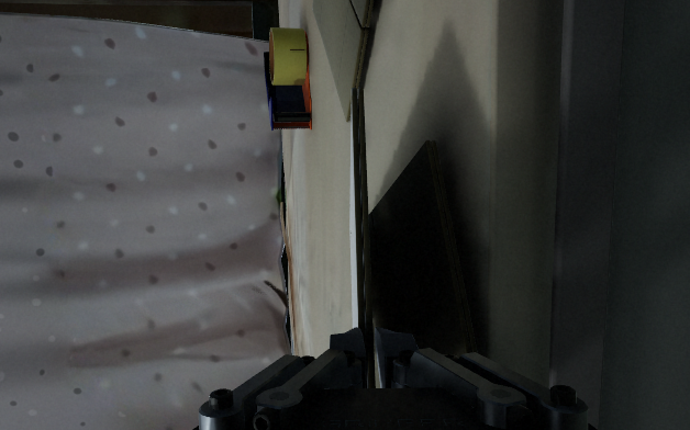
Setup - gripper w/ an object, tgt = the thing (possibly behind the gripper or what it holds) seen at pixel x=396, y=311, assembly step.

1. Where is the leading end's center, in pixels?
(363, 292)

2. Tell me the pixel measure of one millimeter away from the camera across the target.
0.4

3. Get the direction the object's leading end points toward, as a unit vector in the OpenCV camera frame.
[1.00, -0.02, -0.01]

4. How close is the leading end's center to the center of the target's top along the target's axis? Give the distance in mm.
32.3 mm

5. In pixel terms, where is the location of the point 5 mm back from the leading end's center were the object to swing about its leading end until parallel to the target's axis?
(356, 293)

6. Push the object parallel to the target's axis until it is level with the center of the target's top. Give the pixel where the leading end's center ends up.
(409, 288)

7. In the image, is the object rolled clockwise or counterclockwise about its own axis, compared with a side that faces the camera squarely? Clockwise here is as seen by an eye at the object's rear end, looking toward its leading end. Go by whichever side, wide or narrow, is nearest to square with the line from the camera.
Counterclockwise

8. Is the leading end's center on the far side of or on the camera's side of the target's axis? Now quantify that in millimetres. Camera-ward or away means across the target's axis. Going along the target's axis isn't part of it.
Hard to tell from this view: probably between 42.0 mm to the camera's side and 31.0 mm to the camera's side. I'd look again from closer, or from another side.

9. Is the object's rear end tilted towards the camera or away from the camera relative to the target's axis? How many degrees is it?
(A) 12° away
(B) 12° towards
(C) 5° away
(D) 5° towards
A

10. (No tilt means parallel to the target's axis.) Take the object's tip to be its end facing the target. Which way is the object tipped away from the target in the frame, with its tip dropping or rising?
dropping

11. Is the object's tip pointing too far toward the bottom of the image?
Yes

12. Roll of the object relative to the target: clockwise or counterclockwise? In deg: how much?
6° counterclockwise

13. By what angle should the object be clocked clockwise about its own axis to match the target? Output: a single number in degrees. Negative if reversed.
6
